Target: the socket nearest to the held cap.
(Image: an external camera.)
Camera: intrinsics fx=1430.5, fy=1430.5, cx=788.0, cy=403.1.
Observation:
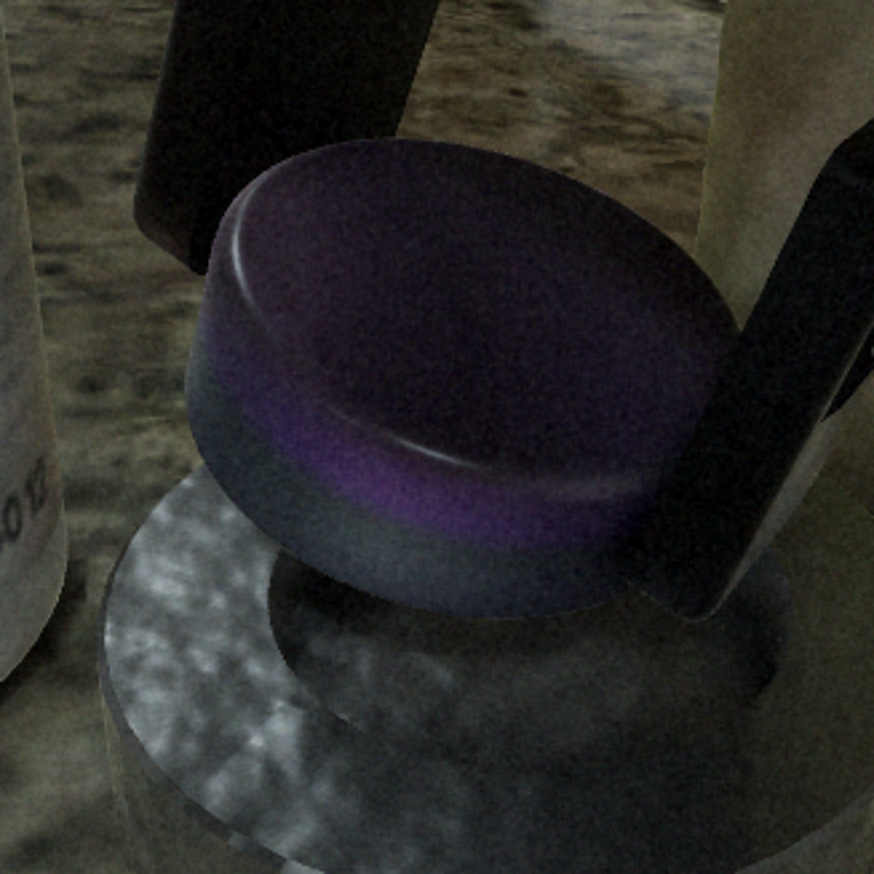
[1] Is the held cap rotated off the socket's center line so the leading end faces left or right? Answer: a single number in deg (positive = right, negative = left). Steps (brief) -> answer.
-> Leading end at (456, 424)
10 mm back along its center line: (491, 326)
If it were straight, that would be at (461, 311)
The difference has a component of 31.3 px right
At about 13.88 px/mm, that's 31.3 / 13.88 = 2.3 mm
Its tail end leans asin(2.3 / 10) = 13° that way, so its leading end points left
Answer: -13
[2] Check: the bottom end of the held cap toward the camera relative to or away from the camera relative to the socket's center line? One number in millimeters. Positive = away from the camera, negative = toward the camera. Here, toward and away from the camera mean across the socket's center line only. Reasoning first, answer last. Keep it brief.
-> Leading end at (456, 424), socket at (540, 582)
Gap along the axis ≈ 12.0 mm
Pushed straight in, it lands at (451, 547)
Its miss has a component of 31.8 px away from the camera
Scale that way ≈ 7.73 px/mm
Offset = 31.8 / 7.73 = 4.1 mm
Answer: 4.1
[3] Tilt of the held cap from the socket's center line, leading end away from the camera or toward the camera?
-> away
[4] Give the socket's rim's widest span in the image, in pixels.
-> 526 px
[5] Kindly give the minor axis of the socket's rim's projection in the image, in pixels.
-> 332 px
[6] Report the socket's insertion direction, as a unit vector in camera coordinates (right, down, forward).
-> [-0.16, 0.84, 0.51]
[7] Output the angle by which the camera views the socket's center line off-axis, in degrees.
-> 51 degrees
